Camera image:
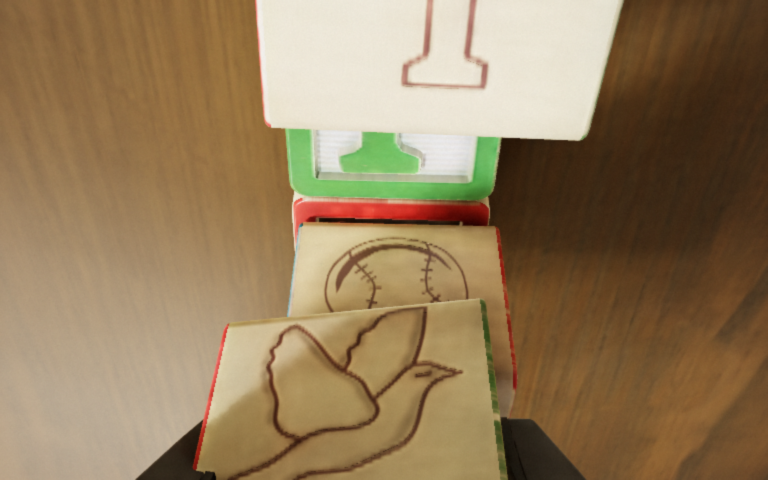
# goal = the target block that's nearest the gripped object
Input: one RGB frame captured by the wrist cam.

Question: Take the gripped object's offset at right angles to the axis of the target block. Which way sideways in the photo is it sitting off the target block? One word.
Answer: left
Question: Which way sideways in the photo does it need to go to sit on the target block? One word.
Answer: right
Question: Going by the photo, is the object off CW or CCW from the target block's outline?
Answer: It's off 9.6° CCW.
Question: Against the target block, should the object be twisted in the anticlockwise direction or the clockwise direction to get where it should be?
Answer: clockwise
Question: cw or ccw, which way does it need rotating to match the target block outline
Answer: cw
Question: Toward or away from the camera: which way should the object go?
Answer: Toward the camera
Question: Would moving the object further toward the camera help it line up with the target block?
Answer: Yes
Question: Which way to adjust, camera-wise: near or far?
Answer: Near.
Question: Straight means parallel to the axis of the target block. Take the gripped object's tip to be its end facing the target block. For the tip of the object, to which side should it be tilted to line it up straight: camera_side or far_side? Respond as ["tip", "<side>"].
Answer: ["tip", "camera_side"]
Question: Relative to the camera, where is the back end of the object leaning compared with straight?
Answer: Toward the camera
